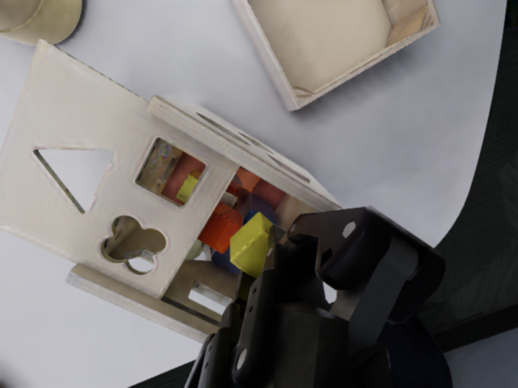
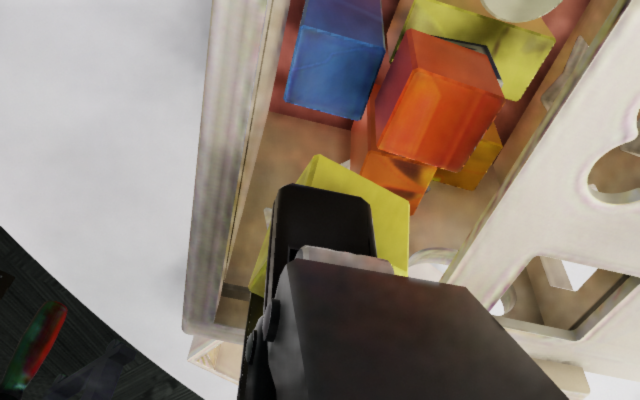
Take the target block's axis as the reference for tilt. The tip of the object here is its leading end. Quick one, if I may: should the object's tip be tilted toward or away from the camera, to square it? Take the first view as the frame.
Away
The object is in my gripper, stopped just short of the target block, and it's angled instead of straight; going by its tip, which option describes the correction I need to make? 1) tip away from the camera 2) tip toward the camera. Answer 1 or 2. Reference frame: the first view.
1
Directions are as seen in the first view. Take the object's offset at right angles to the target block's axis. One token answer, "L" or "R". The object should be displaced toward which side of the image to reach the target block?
L
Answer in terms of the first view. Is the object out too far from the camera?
No
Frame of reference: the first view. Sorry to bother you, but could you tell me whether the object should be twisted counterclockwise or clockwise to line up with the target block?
Counterclockwise
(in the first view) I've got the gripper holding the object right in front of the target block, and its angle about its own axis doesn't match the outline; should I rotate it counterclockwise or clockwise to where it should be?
Rotate it 13° counterclockwise.
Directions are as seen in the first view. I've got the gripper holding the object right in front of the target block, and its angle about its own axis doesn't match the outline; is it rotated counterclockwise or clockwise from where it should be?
It's rotated 13° clockwise from where it should be.
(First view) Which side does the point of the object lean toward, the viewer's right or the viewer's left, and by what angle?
The viewer's left, 4°
